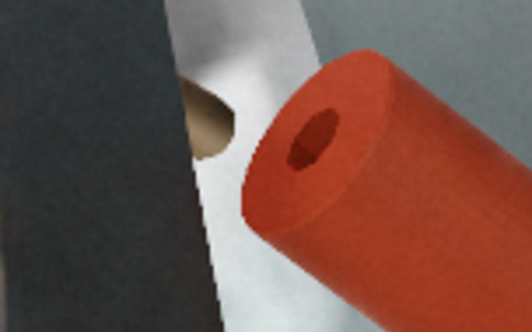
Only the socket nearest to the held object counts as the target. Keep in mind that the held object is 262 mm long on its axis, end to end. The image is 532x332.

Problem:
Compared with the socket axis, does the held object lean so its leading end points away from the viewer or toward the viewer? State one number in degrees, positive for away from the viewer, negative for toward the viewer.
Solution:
17

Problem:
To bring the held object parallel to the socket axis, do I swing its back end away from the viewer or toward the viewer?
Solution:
away

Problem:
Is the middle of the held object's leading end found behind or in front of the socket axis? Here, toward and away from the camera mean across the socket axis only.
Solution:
behind

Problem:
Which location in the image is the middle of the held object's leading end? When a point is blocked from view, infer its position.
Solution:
[219, 135]

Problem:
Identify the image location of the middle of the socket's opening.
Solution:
[313, 139]

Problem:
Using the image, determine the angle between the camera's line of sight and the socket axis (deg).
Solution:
65 deg

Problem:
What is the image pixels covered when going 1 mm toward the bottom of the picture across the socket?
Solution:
10.0

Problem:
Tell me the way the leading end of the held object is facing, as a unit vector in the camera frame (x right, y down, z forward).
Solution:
[0.74, 0.50, 0.46]

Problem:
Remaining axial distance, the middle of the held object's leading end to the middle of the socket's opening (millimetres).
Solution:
6.8 mm

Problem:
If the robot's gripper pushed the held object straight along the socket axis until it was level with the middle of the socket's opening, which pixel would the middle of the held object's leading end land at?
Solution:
[269, 172]
